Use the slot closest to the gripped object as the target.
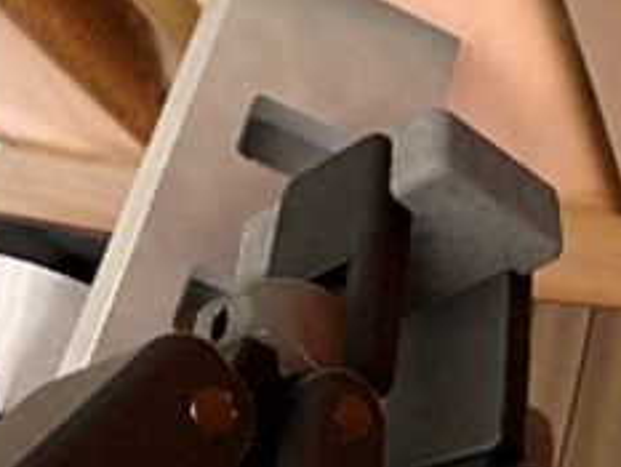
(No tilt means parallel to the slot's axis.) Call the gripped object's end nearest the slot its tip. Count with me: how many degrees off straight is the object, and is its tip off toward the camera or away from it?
25 degrees, toward the camera.

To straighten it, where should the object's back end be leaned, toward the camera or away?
It should be leaned toward the camera.

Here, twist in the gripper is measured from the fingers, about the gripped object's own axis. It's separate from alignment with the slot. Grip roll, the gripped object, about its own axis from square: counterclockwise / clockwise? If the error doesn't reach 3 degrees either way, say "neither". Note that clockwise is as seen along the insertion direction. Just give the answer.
neither

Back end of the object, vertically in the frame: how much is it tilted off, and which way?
5°, up

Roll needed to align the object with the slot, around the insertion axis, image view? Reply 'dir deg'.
cw 2
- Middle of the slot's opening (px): (255, 325)
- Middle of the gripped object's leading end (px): (300, 291)
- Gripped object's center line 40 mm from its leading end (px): (496, 185)
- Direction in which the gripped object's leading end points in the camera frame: [-0.61, 0.50, 0.61]
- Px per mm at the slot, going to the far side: 5.2
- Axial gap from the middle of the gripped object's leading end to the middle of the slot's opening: 25.8 mm
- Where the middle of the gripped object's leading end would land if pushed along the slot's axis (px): (248, 312)
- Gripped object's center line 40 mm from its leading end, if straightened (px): (418, 243)
